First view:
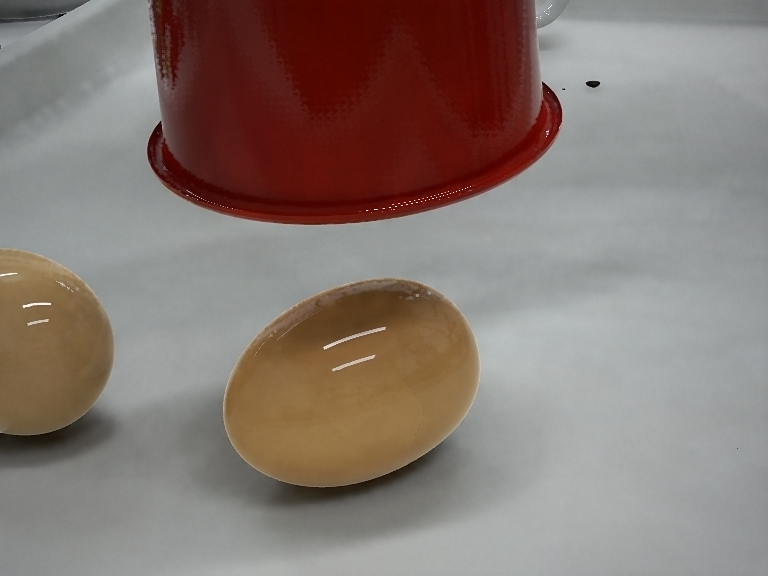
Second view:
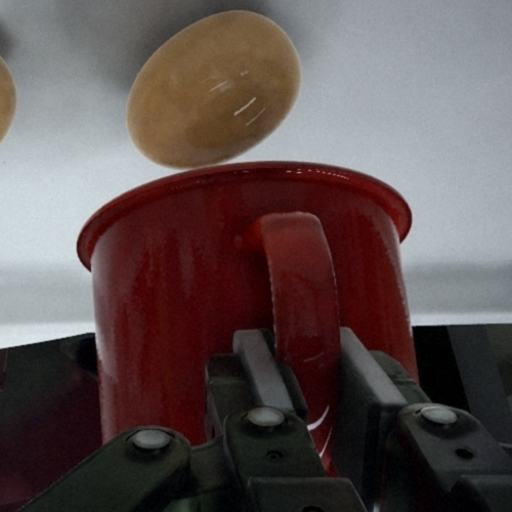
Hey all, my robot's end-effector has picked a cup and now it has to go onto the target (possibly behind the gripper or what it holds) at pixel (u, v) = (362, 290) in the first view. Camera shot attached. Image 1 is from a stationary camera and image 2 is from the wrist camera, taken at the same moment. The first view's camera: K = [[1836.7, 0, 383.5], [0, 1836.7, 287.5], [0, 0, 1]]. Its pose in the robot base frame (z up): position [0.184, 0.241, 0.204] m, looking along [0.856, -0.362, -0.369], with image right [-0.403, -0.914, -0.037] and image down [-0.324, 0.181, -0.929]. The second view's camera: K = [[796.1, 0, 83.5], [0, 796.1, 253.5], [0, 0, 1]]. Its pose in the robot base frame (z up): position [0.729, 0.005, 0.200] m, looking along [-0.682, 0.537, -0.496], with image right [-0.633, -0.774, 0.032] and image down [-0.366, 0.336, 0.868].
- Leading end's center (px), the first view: (354, 138)
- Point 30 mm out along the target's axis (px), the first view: (356, 164)
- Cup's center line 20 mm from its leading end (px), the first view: (346, 54)
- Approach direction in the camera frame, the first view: [0.04, 0.93, 0.37]
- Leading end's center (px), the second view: (236, 234)
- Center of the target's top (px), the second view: (224, 144)
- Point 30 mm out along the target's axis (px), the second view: (237, 226)
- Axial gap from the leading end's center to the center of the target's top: 34.9 mm
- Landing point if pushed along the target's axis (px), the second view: (222, 137)
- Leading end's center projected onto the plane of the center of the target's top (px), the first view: (360, 283)

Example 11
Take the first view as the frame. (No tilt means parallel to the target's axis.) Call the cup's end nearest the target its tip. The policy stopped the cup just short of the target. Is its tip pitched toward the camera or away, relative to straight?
Its tip is pitched away from the camera.

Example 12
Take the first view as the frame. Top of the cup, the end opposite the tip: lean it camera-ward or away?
Away

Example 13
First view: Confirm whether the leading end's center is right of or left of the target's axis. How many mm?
0.2 mm left

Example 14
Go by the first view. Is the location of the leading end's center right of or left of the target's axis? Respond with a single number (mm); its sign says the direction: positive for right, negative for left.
-0.2

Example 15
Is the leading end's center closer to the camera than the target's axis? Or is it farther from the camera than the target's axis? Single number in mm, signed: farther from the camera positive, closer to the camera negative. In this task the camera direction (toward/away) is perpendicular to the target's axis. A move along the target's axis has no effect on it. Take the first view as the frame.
4.1

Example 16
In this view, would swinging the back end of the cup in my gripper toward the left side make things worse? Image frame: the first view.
Yes

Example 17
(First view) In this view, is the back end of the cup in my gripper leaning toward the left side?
Yes

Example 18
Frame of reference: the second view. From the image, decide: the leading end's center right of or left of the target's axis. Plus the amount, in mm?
0.4 mm left
